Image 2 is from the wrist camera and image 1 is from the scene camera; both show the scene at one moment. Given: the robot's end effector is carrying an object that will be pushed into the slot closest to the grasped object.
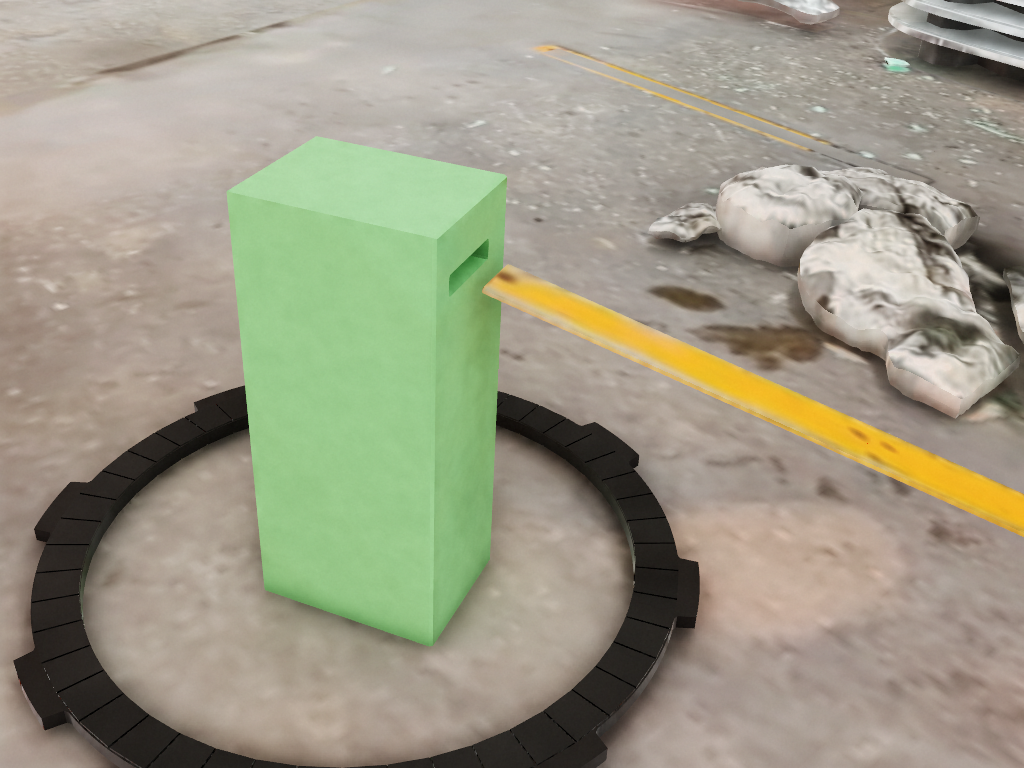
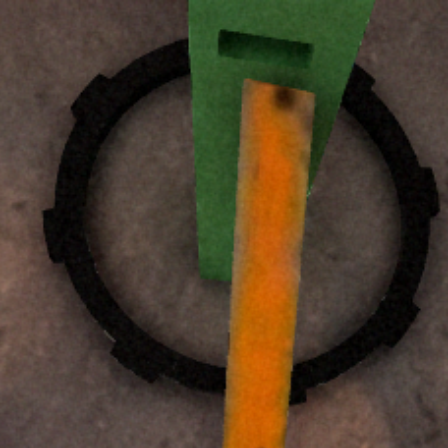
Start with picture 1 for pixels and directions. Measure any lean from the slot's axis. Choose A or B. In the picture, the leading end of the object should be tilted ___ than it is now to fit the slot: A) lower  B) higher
A
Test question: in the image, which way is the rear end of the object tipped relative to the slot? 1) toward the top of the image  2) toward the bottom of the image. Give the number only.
2
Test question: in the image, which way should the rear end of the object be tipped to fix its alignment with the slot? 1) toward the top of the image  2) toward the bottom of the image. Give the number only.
1
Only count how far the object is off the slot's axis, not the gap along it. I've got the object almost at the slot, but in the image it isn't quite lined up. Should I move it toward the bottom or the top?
top
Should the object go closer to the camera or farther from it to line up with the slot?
Closer
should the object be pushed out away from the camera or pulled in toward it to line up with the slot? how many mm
pulled in toward the camera, 4 mm
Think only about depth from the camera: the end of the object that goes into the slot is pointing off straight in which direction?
Toward the camera
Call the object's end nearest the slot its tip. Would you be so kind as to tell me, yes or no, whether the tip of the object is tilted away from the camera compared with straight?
No
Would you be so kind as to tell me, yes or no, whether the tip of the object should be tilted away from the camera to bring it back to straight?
Yes
